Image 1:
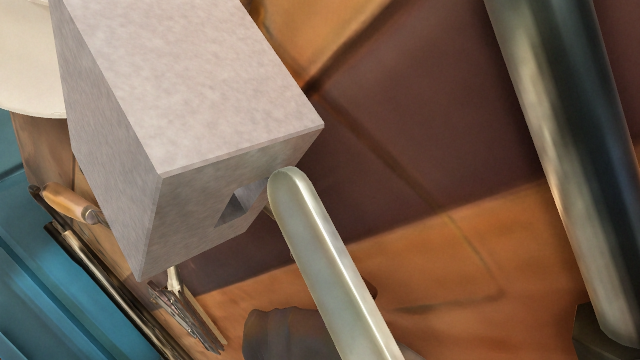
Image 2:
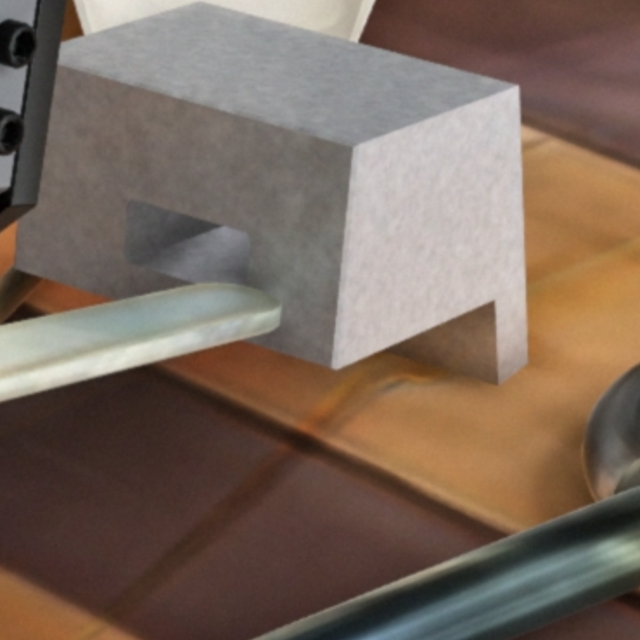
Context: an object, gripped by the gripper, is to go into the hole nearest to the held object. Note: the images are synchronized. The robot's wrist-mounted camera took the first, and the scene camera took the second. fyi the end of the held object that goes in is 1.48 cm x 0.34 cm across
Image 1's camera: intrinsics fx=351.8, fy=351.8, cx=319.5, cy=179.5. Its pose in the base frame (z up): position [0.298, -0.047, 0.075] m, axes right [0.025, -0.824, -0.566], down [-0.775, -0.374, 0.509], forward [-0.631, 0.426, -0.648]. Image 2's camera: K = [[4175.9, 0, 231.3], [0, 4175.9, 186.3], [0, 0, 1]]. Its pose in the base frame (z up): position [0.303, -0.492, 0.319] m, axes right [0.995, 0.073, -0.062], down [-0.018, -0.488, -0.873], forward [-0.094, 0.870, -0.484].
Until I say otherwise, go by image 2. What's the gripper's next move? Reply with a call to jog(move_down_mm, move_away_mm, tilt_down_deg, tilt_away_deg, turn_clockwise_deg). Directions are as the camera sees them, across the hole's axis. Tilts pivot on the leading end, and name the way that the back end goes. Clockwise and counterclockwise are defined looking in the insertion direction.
jog(-10.5, 9.0, 6, -2, 0)
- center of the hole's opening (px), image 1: [241, 203]
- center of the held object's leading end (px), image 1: [277, 171]
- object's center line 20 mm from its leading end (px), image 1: [322, 260]
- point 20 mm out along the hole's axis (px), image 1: [287, 280]
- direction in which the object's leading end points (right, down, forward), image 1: [-0.46, -0.87, 0.18]
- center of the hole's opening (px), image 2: [186, 247]
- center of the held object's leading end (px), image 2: [260, 301]
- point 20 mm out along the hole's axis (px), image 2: [99, 280]
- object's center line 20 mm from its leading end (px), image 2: [166, 323]
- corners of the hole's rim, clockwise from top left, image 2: [127, 197], [251, 234], [245, 298], [122, 260]
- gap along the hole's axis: 0.7 mm
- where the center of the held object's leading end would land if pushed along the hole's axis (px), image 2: [263, 300]
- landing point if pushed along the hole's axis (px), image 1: [275, 168]

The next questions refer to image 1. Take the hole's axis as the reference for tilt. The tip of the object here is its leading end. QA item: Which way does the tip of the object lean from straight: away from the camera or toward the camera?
The tip leans 2° toward the camera.
